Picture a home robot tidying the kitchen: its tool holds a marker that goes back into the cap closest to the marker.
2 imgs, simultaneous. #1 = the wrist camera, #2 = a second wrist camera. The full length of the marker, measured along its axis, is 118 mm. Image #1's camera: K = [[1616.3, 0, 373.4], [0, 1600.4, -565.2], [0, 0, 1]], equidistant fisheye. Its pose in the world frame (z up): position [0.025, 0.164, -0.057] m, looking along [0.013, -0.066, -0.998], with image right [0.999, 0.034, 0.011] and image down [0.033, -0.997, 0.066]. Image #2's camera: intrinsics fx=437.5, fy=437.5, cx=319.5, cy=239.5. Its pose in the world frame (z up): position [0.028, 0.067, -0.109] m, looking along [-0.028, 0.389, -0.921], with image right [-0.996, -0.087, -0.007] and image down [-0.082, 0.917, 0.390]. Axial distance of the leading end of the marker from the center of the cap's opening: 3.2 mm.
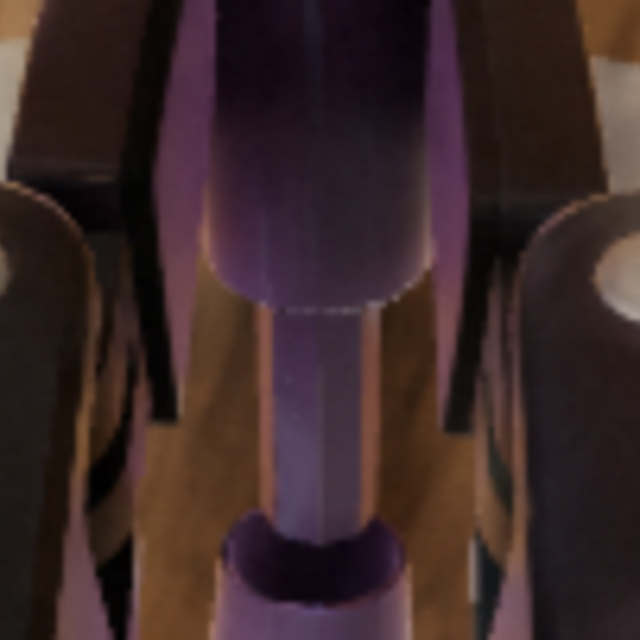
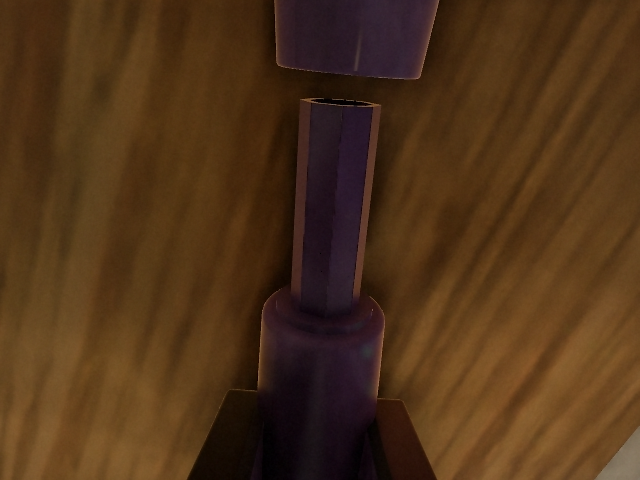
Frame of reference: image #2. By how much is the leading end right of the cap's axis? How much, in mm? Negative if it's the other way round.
-0.4
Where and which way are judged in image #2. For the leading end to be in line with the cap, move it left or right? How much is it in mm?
right, 0.4 mm
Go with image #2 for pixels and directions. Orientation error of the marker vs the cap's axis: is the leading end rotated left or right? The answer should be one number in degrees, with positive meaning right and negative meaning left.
-1
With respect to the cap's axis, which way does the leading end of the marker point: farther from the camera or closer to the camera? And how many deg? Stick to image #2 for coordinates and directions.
farther, 1°
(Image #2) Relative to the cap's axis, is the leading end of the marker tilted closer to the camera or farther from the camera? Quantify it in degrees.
farther, 1°
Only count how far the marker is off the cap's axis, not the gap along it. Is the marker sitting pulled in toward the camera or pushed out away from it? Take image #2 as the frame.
Pushed out away from the camera, 2.0 mm.
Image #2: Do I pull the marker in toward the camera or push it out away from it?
Pull it in toward the camera, 2.0 mm.
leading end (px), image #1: (318, 508)
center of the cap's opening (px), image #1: (313, 551)
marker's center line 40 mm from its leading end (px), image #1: (319, 96)
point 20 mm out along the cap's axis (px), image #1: (318, 367)
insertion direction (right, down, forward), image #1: [-0.03, 1.00, 0.07]
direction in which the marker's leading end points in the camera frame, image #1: [-0.01, 1.00, 0.08]
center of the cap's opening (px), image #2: (347, 72)
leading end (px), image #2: (340, 102)
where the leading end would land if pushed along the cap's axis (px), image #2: (344, 71)
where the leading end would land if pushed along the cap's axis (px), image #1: (318, 535)
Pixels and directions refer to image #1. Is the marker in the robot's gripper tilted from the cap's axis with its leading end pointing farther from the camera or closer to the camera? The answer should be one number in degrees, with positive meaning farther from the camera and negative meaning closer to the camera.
1
